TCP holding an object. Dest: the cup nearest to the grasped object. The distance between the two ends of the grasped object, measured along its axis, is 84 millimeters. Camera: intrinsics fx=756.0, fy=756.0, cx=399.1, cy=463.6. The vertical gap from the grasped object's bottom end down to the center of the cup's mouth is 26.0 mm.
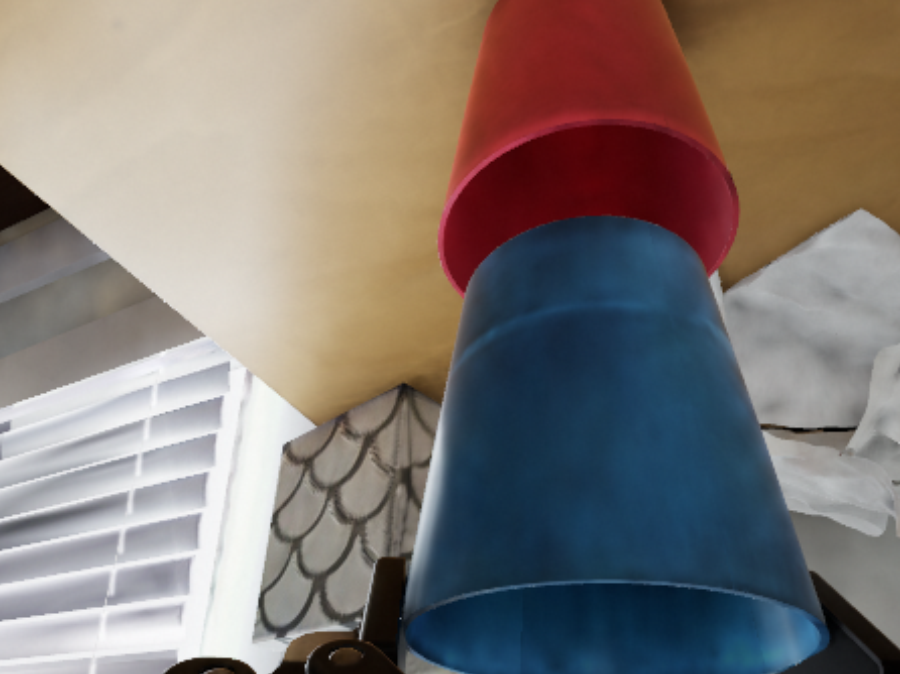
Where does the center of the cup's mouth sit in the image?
(582, 244)

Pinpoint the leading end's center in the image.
(581, 302)

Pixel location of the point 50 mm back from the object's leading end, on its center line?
(591, 489)

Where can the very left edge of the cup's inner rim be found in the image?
(445, 261)

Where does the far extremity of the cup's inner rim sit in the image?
(587, 330)

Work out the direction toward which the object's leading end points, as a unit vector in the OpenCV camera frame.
[0.07, -0.88, 0.47]

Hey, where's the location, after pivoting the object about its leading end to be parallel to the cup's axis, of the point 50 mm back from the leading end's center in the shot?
(591, 489)

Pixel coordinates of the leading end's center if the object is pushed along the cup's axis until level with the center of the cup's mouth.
(577, 222)

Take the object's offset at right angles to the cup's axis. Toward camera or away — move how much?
7.9 mm away from the camera.

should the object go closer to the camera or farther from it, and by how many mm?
farther from the camera, 7.9 mm

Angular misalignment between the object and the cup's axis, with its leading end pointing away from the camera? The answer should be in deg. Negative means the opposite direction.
0
